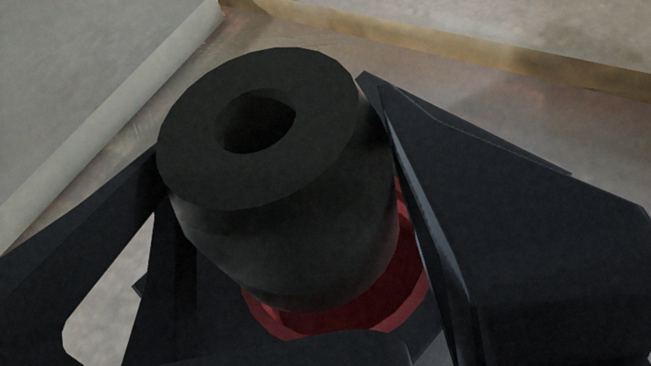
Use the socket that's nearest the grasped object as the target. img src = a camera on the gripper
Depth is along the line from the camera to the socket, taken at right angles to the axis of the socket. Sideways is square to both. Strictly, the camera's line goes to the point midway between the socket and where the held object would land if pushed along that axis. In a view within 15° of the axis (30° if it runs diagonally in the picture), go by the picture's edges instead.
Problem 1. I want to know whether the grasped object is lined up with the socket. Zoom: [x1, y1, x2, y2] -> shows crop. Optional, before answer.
[80, 36, 410, 366]
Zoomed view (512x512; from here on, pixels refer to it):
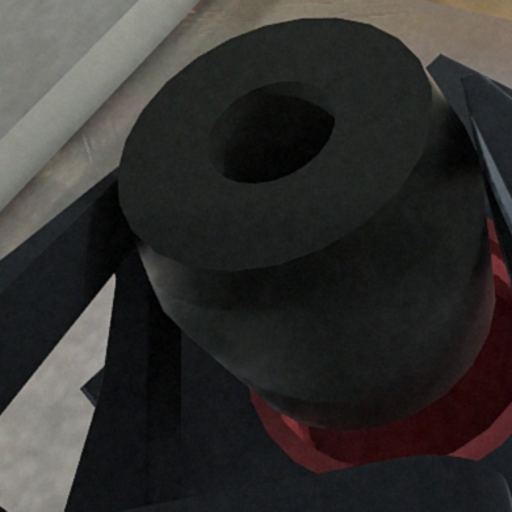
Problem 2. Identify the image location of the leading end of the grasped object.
(361, 301)
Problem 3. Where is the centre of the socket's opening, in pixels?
(394, 329)
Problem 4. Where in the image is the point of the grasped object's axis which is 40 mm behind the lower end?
(285, 158)
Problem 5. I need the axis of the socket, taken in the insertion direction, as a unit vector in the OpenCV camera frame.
[0.25, 0.56, 0.79]
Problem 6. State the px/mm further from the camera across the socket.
4.7
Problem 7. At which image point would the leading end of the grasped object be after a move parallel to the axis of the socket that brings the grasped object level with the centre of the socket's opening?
(374, 325)
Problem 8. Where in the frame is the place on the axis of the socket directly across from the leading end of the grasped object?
(382, 305)
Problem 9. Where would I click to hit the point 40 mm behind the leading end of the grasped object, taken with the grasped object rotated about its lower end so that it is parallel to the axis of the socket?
(284, 162)
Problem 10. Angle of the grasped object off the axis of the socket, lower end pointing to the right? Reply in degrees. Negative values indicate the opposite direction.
-1
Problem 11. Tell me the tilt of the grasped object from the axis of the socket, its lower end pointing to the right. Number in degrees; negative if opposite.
-1
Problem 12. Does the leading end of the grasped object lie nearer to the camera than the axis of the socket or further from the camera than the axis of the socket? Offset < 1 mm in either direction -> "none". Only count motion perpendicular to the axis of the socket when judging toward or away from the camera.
Further
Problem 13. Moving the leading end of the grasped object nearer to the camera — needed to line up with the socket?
Yes
